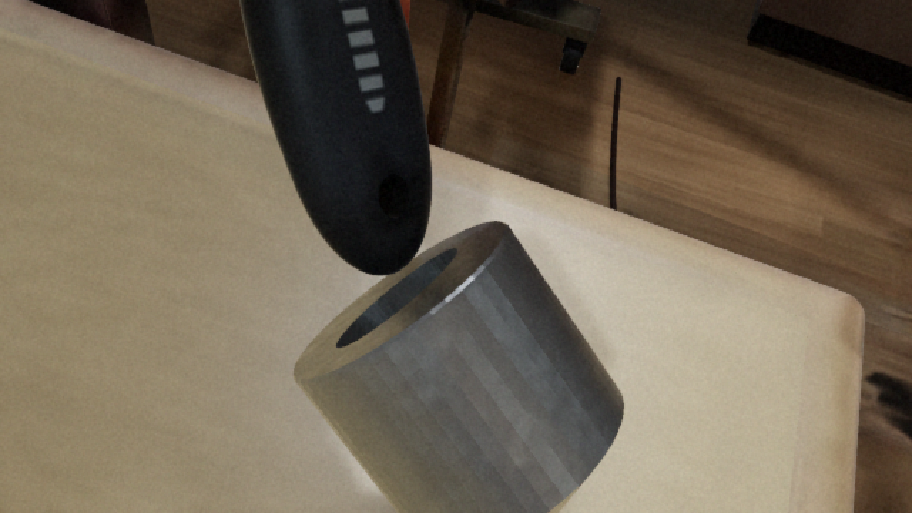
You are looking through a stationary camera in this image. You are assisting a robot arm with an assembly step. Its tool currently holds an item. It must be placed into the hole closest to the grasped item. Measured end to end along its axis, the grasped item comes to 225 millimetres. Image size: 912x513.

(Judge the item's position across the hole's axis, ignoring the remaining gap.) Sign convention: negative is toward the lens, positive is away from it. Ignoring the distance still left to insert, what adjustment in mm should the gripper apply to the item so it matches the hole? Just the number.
-9.3

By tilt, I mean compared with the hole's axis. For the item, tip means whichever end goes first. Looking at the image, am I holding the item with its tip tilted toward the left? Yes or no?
Yes

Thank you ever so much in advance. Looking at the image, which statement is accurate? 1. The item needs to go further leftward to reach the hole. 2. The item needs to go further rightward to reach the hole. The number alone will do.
1

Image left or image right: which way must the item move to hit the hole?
Image left
